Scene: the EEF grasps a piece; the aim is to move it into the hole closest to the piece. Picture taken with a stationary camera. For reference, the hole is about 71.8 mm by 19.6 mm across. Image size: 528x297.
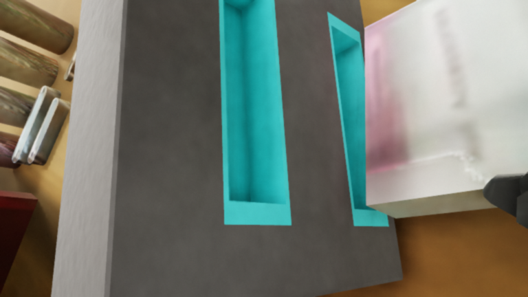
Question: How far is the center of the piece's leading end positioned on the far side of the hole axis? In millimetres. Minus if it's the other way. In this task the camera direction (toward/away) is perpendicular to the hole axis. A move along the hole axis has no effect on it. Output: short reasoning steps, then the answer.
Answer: Leading end at (379, 117), hole at (357, 115)
Gap along the axis ≈ 7.7 mm
Pushed straight in, it lands at (361, 123)
Its miss has a component of 1.2 px away from the camera
Scale that way ≈ 1.3 px/mm
Offset = 1.2 / 1.3 = 0.9 mm
Answer: 0.9

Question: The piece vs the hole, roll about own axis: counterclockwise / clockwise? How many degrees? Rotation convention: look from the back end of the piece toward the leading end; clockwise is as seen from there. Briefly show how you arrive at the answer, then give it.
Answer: Across its leading end, its midline runs from (377, 40) to (381, 212)
Matched to the hole, that would run from (368, 32) to (391, 214)
So it's rolled about 11° clockwise
Answer: 11 deg clockwise

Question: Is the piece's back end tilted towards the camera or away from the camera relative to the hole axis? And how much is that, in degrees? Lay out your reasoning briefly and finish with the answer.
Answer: If it were straight, the piece would be seen about 64° from end-on
It's seen about 65° from end-on
Its back end leans 65 - 64 = 1° away from the camera, so its leading end points towards the camera
Answer: 1 deg away

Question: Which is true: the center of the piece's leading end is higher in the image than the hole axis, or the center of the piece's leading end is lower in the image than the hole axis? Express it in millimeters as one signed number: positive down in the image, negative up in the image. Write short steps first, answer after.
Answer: Leading end at (379, 117), hole at (357, 115)
Gap along the axis ≈ 7.7 mm
Pushed straight in, it lands at (361, 123)
Its miss has a component of 8.9 px down in the image
Scale that way ≈ 2.61 px/mm
Offset = 8.9 / 2.61 = 3.4 mm
Answer: 3.4
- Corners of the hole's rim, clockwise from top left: (331, 25), (359, 42), (384, 211), (354, 209)
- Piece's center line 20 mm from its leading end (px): (434, 101)
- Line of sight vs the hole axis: 61 deg
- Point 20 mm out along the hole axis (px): (407, 97)
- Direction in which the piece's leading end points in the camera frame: [-0.69, 0.21, 0.69]
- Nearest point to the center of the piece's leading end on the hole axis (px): (374, 109)
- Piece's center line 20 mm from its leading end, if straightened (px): (433, 99)
